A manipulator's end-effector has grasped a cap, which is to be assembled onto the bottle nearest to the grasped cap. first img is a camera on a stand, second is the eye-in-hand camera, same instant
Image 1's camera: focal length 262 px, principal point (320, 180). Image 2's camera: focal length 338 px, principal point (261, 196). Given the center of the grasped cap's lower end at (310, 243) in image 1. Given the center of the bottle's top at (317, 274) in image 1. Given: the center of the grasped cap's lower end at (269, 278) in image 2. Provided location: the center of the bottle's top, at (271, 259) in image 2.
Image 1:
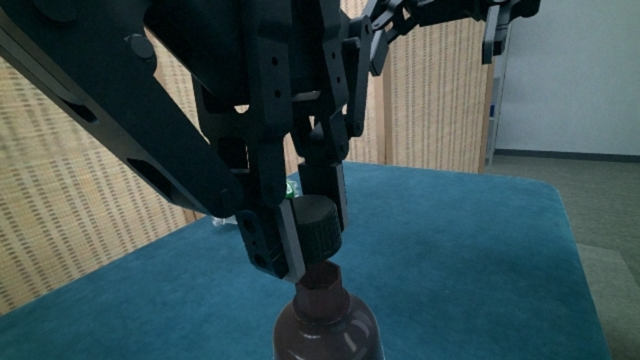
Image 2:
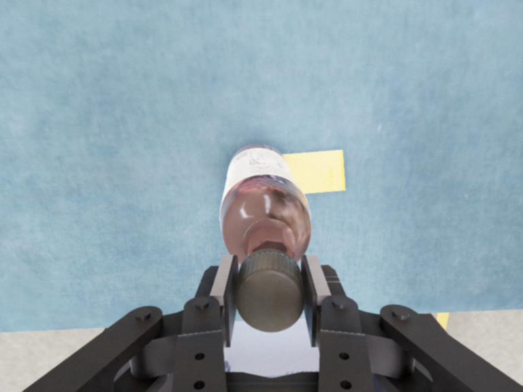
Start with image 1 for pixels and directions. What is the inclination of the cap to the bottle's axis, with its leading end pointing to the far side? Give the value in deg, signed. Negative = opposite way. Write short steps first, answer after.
If it were straight, the cap would be seen about 57° from end-on
It's seen about 55° from end-on
Its tail end leans 57 - 55 = 2° to the near side, so its leading end points to the far side
Answer: 2
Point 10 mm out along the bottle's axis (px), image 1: (316, 258)
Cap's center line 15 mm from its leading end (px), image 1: (304, 216)
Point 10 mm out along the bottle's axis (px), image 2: (272, 269)
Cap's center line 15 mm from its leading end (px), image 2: (270, 296)
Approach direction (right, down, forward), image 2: [-0.05, -0.29, 0.95]
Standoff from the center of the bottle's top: 19.7 mm
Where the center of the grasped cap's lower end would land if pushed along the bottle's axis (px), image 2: (267, 258)
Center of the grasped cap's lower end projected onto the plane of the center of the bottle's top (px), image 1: (314, 276)
